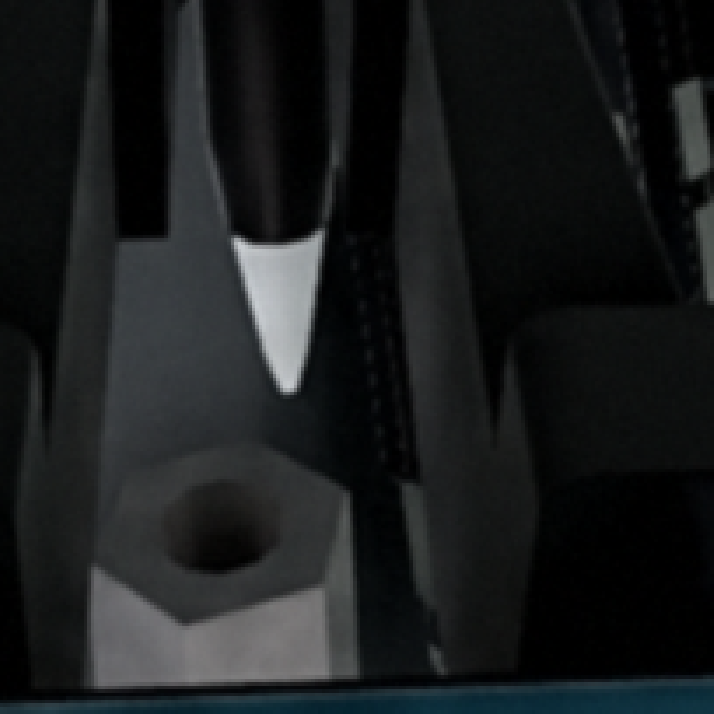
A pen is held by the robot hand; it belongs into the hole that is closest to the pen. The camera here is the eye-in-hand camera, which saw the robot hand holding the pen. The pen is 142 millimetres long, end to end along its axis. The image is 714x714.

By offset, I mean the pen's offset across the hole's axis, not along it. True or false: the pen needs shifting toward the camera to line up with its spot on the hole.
False

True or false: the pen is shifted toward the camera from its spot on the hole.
True

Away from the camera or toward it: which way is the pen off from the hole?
toward

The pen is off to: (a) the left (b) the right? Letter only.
b

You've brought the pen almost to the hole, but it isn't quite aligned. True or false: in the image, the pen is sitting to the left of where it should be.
False

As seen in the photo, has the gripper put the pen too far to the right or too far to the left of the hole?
It has put it too far to the right.
